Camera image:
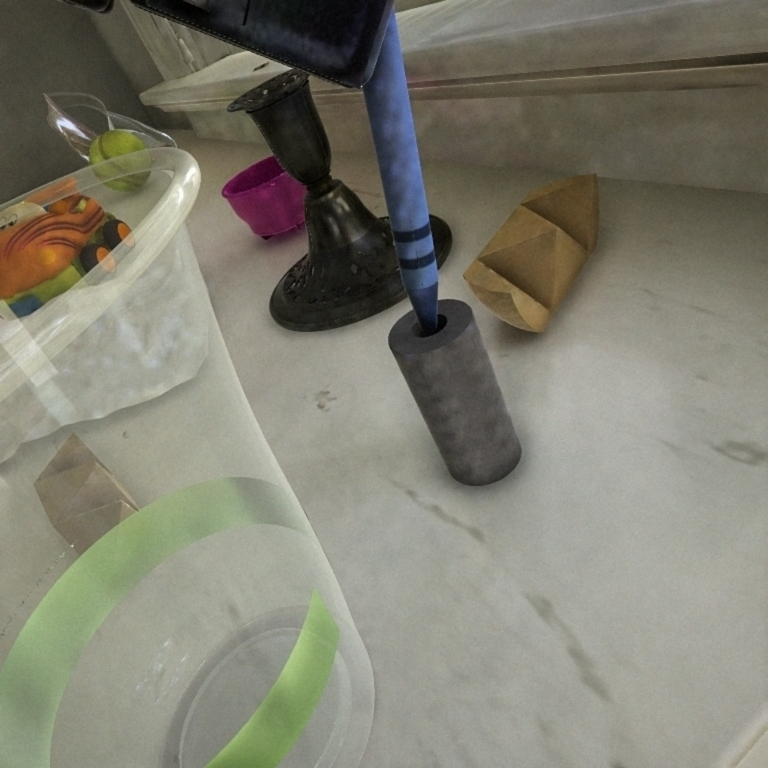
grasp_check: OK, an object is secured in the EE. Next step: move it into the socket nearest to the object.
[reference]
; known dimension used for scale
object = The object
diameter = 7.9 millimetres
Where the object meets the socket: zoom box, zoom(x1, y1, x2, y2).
zoom(330, 230, 520, 420)
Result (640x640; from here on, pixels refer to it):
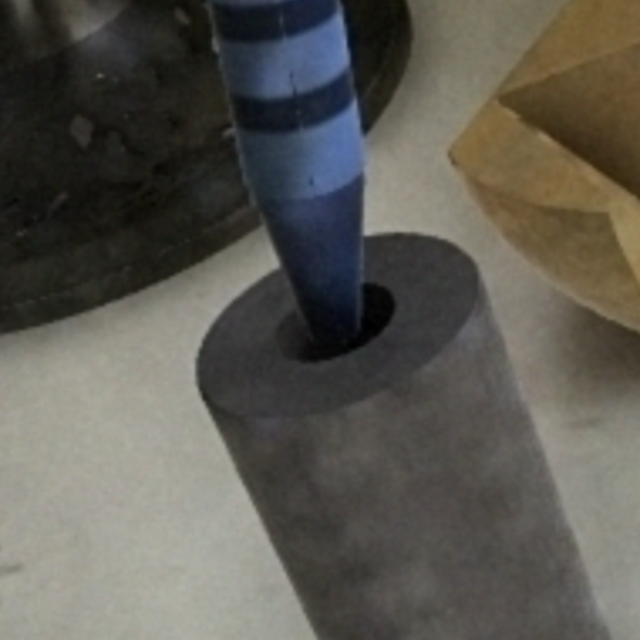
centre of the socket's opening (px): [334, 321]
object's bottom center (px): [335, 334]
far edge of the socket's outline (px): [321, 291]
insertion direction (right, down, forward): [0.37, 0.73, 0.57]
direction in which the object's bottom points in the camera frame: [0.20, 0.79, 0.58]
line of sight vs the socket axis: 59°
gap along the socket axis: 2.3 mm
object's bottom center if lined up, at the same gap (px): [323, 296]
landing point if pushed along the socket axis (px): [346, 360]
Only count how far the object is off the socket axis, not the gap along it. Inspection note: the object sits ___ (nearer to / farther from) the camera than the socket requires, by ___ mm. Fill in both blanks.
Nearer to, 5.3 mm
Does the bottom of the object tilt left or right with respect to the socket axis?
left
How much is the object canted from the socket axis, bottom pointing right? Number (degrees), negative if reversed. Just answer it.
-10
